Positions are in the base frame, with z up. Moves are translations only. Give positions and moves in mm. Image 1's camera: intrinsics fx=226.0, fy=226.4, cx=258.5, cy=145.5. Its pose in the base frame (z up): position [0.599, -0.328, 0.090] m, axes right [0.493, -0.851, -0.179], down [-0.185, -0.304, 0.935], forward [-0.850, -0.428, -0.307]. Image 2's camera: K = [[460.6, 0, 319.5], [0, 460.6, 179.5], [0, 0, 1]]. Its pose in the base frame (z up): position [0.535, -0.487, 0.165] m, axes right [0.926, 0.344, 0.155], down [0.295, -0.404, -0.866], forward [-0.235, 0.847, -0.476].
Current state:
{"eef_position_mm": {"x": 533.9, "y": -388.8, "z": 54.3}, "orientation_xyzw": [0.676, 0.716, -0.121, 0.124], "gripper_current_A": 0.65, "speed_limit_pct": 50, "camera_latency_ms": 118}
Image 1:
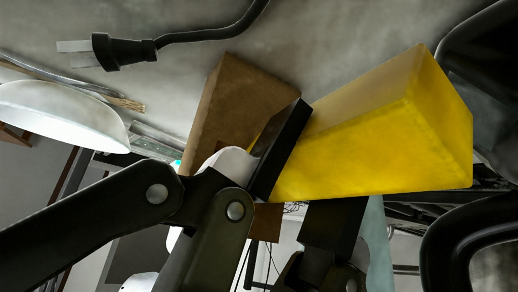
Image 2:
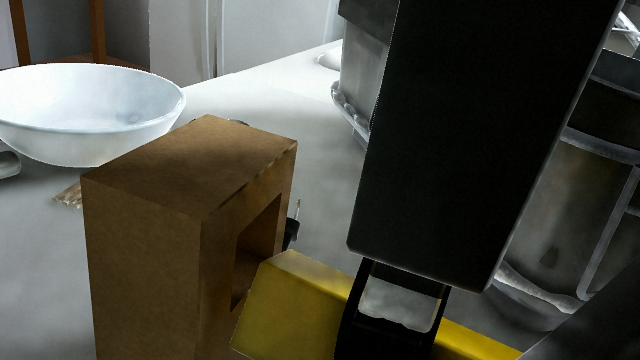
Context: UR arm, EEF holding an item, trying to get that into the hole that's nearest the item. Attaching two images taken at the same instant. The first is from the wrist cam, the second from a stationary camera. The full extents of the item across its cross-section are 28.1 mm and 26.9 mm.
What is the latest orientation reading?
[0.676, 0.716, -0.121, 0.124]
